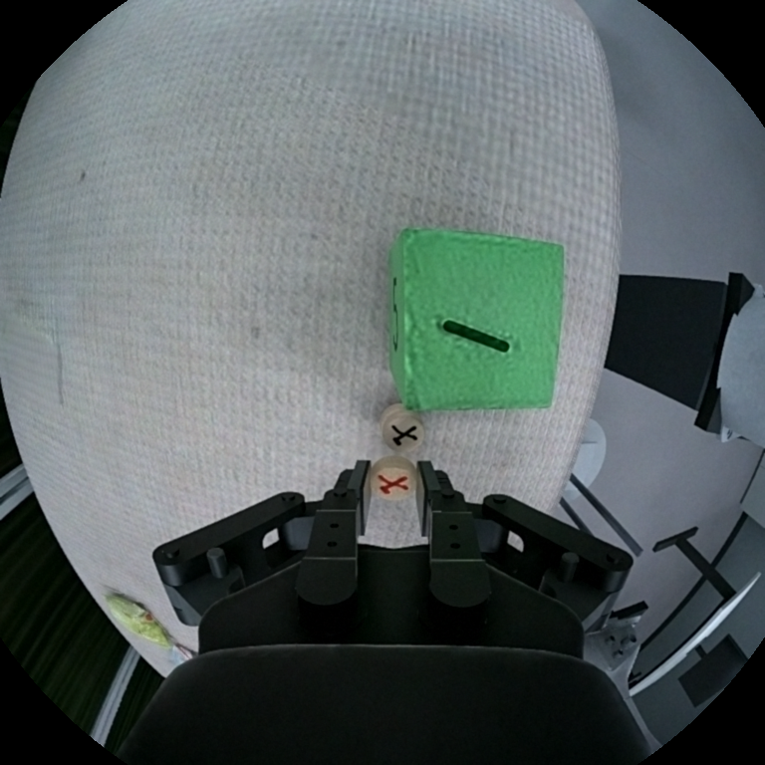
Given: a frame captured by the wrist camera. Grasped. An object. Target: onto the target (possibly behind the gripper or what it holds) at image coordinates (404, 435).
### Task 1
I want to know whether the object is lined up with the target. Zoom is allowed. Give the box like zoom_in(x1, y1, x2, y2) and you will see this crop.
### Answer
zoom_in(330, 390, 460, 520)
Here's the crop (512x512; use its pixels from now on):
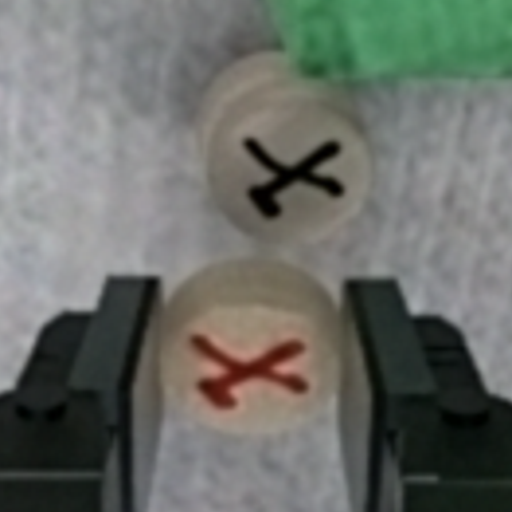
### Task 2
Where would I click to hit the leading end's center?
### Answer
(251, 322)
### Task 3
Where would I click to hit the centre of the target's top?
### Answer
(293, 179)
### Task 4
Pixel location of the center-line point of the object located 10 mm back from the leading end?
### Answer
(250, 374)
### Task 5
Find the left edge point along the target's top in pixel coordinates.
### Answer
(213, 194)
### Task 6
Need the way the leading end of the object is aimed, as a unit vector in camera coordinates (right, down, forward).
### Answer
[0.04, -0.42, 0.91]
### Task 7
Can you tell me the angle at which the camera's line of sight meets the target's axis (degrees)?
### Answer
27 degrees
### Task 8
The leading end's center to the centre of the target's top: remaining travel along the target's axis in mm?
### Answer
21 mm
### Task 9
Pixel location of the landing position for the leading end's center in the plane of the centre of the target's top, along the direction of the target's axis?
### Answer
(241, 245)
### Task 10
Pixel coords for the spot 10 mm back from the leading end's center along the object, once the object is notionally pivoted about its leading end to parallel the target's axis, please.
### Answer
(257, 365)
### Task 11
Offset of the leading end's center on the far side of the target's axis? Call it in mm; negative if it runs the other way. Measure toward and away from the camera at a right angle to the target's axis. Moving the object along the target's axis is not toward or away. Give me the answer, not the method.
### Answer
+9
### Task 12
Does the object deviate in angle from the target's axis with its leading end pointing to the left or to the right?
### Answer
Right
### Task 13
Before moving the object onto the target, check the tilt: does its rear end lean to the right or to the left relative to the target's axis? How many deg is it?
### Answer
Left, 6 degrees
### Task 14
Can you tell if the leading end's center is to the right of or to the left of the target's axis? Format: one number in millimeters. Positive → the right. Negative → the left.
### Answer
-9
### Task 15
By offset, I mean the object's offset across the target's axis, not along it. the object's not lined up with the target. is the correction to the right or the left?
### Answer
to the right
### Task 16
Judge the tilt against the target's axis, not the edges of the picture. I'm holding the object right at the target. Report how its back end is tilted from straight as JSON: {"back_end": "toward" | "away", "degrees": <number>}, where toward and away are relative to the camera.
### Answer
{"back_end": "away", "degrees": 7}
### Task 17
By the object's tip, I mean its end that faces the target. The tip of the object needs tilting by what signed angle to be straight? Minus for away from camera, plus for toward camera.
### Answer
-7°
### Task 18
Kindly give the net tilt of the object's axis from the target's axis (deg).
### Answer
9 degrees
